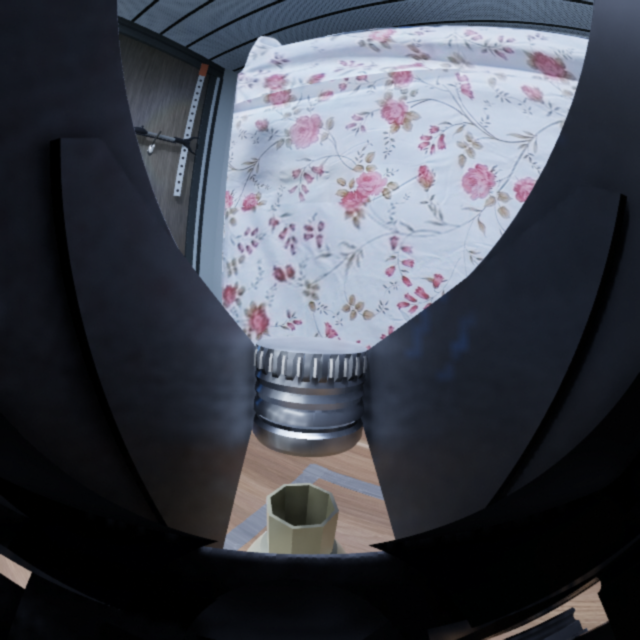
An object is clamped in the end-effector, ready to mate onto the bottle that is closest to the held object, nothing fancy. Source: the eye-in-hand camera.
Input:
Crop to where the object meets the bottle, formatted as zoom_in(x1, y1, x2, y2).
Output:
zoom_in(130, 280, 490, 640)
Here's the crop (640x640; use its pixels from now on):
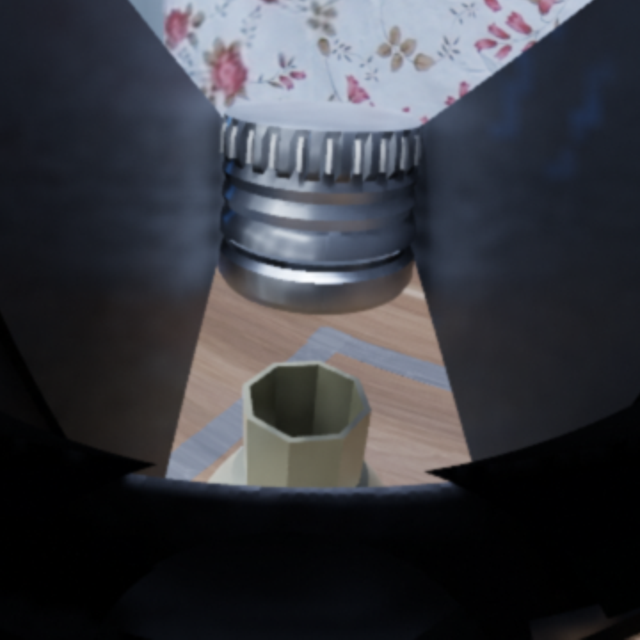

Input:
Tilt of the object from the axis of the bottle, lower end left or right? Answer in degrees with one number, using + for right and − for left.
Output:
1

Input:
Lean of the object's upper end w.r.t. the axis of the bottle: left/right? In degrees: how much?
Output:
left, 1°

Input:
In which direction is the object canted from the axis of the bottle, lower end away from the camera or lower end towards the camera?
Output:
towards

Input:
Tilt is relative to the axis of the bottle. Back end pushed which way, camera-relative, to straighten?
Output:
Toward the camera.

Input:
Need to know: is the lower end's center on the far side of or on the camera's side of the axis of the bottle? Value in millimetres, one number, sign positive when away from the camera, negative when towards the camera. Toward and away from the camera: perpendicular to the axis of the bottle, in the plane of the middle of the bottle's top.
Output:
-7.2

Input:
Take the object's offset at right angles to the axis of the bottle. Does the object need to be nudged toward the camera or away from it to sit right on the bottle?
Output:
Away from it
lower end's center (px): (314, 274)
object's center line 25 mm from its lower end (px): (322, 132)
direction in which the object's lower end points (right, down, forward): [-0.06, 1.00, 0.05]
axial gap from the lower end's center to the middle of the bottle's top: 36.1 mm
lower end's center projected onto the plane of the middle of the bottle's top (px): (304, 421)
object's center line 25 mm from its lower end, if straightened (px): (325, 137)
